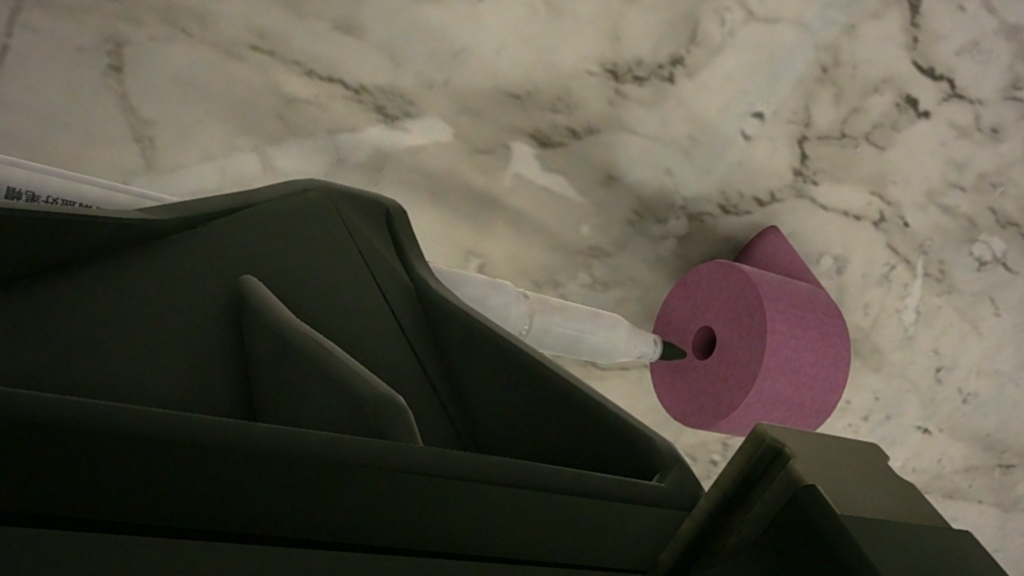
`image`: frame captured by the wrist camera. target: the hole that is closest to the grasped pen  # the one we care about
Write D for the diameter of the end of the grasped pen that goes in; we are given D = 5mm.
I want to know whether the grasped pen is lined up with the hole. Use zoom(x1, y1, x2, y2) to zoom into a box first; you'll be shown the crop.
zoom(520, 220, 790, 490)
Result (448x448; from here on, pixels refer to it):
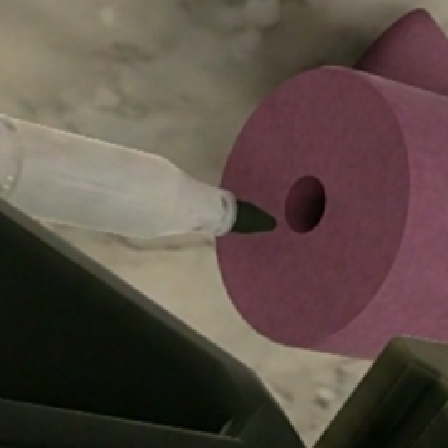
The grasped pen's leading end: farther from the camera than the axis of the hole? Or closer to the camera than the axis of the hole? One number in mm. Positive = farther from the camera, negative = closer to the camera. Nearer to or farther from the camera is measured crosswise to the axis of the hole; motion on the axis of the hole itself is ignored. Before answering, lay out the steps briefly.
Leading end at (275, 224), hole at (305, 204)
Gap along the axis ≈ 6.2 mm
Pushed straight in, it lands at (320, 234)
Its miss has a component of 21.3 px closer to the camera
Scale that way ≈ 6.59 px/mm
Offset = 21.3 / 6.59 = 3.2 mm
Answer: -3.2
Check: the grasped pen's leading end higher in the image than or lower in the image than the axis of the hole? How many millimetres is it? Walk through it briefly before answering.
Leading end at (275, 224), hole at (305, 204)
Gap along the axis ≈ 6.2 mm
Pushed straight in, it lands at (320, 234)
Its miss has a component of 26.1 px down in the image
Scale that way ≈ 9.64 px/mm
Offset = 26.1 / 9.64 = 2.7 mm
Answer: lower, 2.7 mm
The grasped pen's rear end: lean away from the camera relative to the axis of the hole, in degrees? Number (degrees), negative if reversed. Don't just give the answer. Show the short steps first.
Leading end at (275, 224)
20 mm back along its center line: (116, 189)
If it were straight, that would be at (115, 189)
The difference has a component of 0.4 px closer to the camera
At about 6.07 px/mm, that's 0.4 / 6.07 = 0.1 mm
Its rear end leans asin(0.1 / 20) = 0° that way
Answer: 0
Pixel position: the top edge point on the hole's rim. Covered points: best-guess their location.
(311, 175)
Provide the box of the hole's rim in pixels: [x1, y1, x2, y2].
[284, 175, 326, 233]
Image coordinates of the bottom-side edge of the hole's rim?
(298, 233)
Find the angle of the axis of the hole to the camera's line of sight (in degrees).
48°
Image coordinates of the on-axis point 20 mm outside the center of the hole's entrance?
(153, 169)
